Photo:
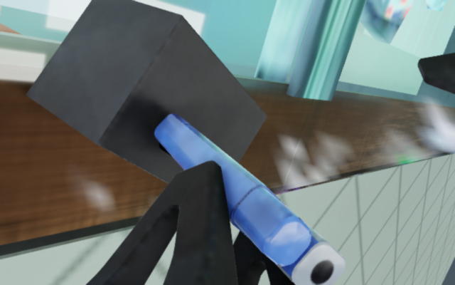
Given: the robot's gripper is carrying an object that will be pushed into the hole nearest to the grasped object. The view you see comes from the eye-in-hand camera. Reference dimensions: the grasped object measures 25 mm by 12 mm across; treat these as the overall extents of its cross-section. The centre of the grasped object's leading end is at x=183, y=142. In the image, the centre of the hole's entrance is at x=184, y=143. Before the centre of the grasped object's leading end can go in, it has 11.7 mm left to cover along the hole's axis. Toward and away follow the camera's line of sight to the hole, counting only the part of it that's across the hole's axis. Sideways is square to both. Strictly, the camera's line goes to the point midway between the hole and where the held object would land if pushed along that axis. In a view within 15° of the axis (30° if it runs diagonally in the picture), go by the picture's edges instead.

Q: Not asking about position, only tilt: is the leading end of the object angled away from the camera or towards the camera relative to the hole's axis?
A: Away
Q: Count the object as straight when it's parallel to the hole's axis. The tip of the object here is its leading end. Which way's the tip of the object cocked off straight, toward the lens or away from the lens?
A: Away
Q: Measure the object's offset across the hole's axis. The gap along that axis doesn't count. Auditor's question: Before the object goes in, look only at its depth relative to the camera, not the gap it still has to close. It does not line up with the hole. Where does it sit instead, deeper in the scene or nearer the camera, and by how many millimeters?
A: Nearer the camera, 14.3 mm
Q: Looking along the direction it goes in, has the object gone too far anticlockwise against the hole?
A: No
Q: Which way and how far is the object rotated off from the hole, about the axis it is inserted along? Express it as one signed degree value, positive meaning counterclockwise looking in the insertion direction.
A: -6°
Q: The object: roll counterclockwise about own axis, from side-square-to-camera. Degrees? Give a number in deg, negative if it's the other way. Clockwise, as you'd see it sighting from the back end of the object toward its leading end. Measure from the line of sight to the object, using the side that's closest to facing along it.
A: 1
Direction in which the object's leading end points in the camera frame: [-0.41, -0.31, 0.86]
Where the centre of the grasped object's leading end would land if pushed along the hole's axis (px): x=164, y=131
